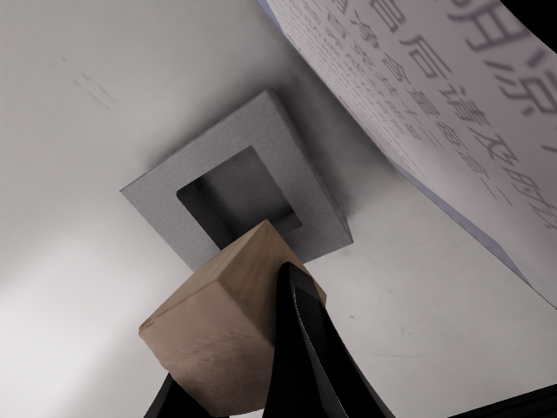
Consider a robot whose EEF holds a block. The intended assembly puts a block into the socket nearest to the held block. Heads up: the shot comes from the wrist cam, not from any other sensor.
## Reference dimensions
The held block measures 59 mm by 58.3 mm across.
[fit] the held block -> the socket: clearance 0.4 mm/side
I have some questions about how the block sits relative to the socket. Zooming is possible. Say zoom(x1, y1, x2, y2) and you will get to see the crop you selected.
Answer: zoom(80, 78, 420, 418)
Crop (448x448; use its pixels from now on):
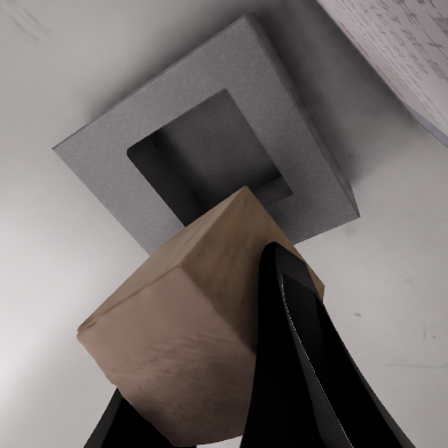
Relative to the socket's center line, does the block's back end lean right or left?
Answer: Left
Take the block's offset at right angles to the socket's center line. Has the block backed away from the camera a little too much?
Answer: Yes
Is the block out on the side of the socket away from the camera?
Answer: Yes
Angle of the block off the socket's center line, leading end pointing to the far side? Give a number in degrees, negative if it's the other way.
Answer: 4
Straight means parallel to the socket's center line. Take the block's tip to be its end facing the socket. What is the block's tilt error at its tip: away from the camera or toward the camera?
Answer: The tip is off by 4° away from the camera.
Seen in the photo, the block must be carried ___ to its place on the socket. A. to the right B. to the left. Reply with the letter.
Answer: B
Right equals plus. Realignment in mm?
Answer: -27.1 mm
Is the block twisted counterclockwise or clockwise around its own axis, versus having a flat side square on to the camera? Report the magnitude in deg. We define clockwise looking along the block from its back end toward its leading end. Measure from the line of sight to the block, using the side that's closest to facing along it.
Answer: 25° clockwise
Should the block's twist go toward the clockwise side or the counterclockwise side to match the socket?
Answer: clockwise
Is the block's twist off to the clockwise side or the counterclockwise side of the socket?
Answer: counterclockwise
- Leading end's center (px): (238, 264)
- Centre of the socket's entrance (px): (208, 172)
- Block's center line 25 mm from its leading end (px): (219, 299)
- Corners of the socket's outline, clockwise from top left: (122, 151), (225, 87), (293, 194), (196, 239)
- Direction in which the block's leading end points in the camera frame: [0.26, -0.32, 0.91]
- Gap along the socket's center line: 19.1 mm
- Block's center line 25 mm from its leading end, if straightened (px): (229, 306)
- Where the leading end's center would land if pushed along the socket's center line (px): (244, 238)
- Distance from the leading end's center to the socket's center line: 41.4 mm
